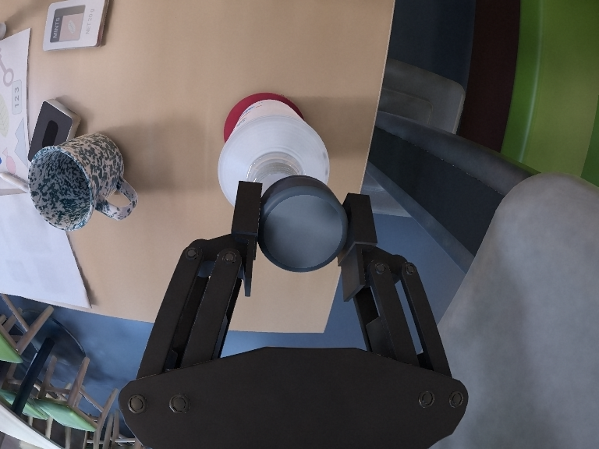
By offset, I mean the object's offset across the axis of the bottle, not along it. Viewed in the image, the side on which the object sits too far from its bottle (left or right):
Right
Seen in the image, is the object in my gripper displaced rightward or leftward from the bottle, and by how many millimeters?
Rightward, 7 mm
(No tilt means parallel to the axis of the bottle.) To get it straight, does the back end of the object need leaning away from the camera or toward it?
Away from the camera
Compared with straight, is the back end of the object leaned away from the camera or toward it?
Toward the camera
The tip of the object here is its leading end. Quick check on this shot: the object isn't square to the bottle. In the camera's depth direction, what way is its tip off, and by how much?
Away from the camera, 7°
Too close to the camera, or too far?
Too close.
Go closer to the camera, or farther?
Farther.
